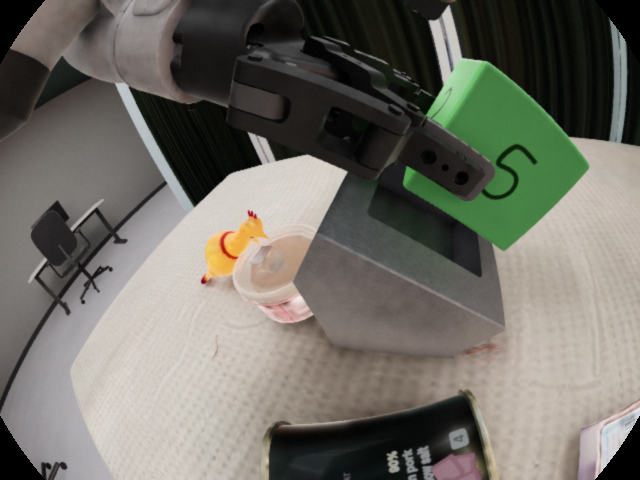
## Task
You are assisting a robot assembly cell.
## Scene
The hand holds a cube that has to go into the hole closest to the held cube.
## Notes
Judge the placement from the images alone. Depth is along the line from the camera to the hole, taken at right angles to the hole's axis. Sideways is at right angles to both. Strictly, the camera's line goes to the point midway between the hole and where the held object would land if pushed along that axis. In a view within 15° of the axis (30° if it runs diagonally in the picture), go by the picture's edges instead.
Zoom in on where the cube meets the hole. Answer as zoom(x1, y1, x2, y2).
zoom(280, 60, 540, 320)
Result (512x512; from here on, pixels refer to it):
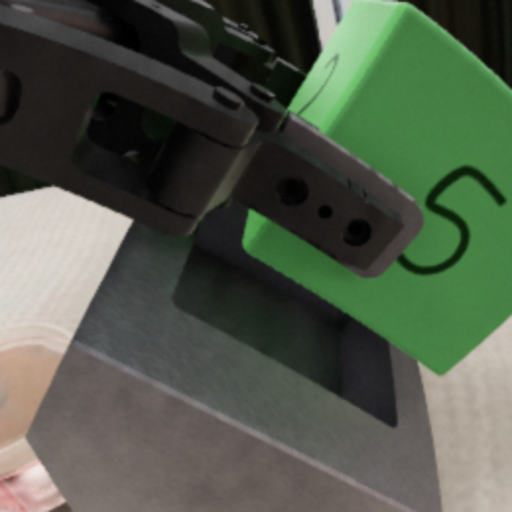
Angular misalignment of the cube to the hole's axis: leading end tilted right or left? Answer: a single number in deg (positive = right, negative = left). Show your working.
Leading end at (346, 253)
50 mm back along its center line: (444, 129)
If it were straight, that would be at (442, 127)
The difference has a component of 2.5 px right
At about 3.67 px/mm, that's 2.5 / 3.67 = 0.7 mm
Its tail end leans asin(0.7 / 50) = 1° that way, so its leading end points left
Answer: -1
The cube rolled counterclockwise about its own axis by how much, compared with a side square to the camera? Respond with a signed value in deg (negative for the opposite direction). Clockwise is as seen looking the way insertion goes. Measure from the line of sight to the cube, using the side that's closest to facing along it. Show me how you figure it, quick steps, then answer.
Across its leading end, its midline runs from (246, 191) to (426, 310)
Square to the camera, that would run from (257, 176) to (429, 336)
So it's rolled about 25° counterclockwise
Answer: +25
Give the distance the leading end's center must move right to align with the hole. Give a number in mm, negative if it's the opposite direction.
-2.8
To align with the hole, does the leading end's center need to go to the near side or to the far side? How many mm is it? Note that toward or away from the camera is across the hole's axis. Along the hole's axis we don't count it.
near side, 10.3 mm
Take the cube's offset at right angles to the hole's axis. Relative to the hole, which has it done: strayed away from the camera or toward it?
away
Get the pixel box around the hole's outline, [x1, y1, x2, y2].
[171, 182, 406, 436]
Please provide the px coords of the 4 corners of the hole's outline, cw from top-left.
(207, 182), (377, 285), (406, 436), (171, 304)
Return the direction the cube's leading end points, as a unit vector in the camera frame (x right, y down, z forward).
[-0.32, 0.59, 0.74]
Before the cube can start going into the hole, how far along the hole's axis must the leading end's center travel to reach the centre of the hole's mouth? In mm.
15.7 mm
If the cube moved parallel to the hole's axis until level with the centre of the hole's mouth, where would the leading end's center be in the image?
(318, 286)
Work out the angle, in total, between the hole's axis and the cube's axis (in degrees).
1°
